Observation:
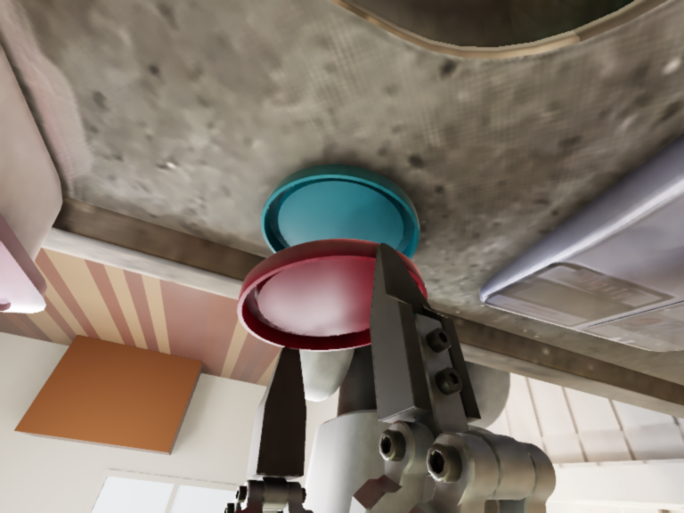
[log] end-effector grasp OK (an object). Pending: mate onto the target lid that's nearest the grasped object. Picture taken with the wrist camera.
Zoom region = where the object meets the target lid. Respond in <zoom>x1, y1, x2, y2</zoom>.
<zoom>160, 40, 500, 380</zoom>
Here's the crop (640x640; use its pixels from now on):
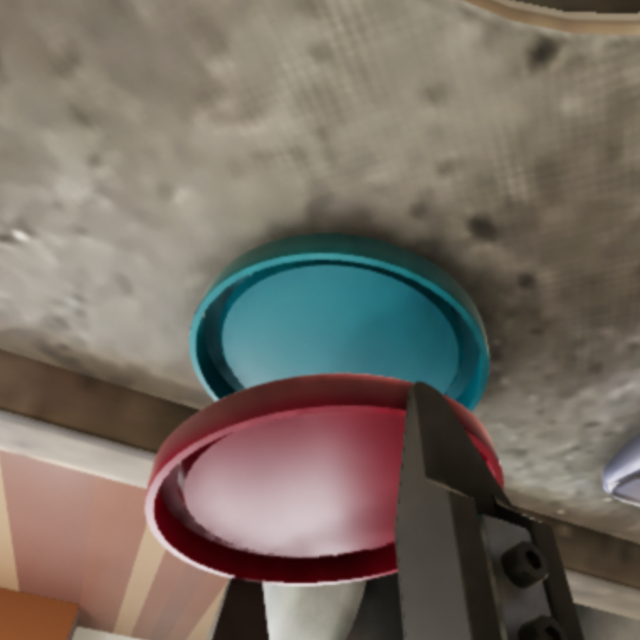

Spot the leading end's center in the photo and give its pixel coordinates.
[325, 483]

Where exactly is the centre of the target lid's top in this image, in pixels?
[337, 374]

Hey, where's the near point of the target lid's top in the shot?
[353, 253]

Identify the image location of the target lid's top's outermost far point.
[326, 454]

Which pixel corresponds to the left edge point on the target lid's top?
[188, 353]

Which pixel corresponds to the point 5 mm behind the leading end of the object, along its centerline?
[327, 501]

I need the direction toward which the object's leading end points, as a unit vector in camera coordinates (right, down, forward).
[-0.09, -0.78, 0.62]

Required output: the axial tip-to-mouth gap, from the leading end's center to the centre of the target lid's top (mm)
34

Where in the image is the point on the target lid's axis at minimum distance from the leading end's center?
[322, 479]

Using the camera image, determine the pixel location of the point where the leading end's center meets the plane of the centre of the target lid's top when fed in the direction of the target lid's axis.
[339, 378]

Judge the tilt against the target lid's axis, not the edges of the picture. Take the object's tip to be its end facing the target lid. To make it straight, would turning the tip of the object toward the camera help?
Yes

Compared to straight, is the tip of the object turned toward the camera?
No

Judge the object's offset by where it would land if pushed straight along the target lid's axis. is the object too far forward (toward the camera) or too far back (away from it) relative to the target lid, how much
too far back, 1 mm

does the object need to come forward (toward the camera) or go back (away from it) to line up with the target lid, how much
forward, 1 mm

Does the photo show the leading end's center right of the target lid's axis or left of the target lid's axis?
right
